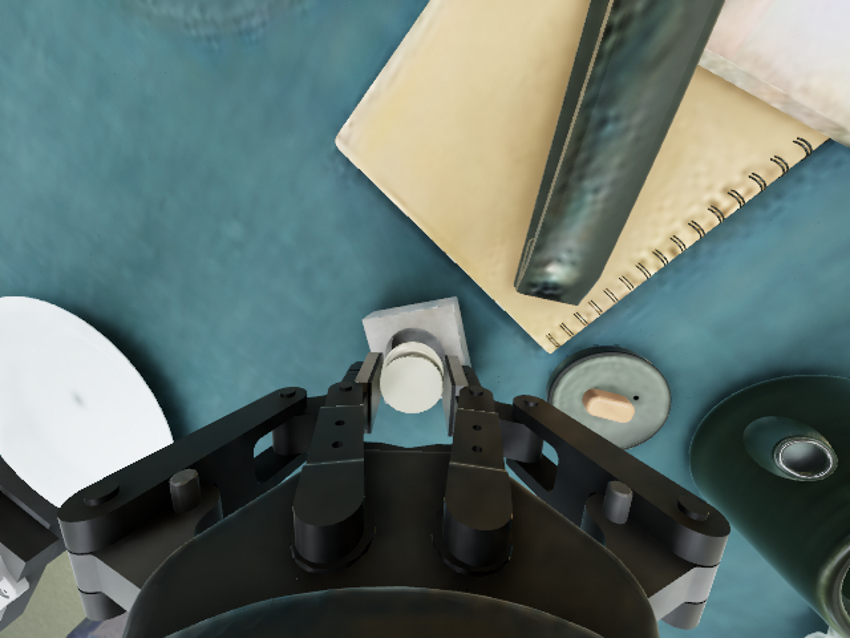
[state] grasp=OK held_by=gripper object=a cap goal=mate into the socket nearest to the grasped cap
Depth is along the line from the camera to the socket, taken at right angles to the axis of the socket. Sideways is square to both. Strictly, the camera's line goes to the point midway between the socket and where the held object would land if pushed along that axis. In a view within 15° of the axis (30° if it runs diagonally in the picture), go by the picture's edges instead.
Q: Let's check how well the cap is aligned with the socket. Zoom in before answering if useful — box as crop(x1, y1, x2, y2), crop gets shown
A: crop(340, 290, 480, 430)
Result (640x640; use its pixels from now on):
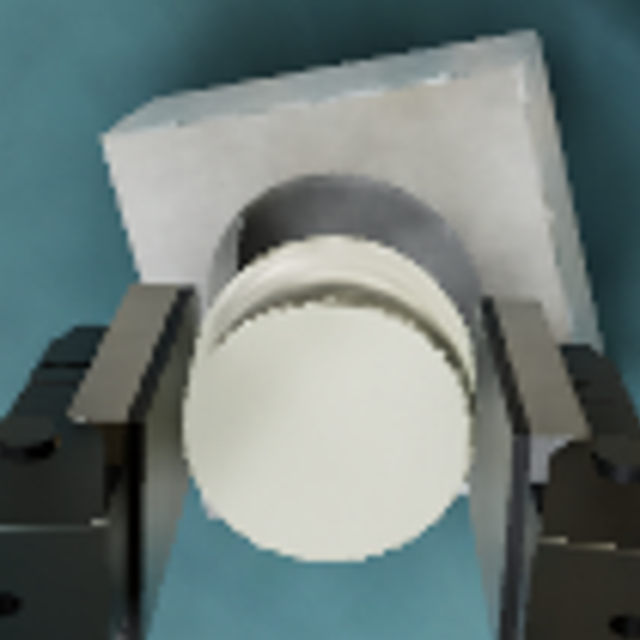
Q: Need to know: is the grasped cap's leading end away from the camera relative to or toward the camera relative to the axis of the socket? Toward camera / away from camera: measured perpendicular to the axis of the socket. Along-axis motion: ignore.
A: Away
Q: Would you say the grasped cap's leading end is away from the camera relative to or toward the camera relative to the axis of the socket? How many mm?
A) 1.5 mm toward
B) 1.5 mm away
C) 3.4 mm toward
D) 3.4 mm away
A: D
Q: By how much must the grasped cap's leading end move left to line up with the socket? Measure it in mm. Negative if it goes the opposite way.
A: 2.0
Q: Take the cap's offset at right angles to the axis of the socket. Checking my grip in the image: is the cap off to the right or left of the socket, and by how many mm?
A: Right, 2.0 mm
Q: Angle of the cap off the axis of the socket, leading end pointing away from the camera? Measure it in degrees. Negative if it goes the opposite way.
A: 8
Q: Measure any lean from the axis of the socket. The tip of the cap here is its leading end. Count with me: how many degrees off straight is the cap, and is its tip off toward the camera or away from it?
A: 8 degrees, away from the camera.
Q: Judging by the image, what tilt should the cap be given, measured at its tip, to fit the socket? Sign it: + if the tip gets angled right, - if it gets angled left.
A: 10°
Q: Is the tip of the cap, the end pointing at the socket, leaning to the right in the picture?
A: No
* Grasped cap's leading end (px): (333, 360)
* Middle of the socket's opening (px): (344, 307)
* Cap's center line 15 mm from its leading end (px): (331, 417)
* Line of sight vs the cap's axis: 23 degrees
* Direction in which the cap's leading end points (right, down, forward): [-0.02, -0.25, 0.97]
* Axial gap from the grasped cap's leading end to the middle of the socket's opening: 6.1 mm
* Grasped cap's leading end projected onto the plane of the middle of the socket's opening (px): (346, 338)
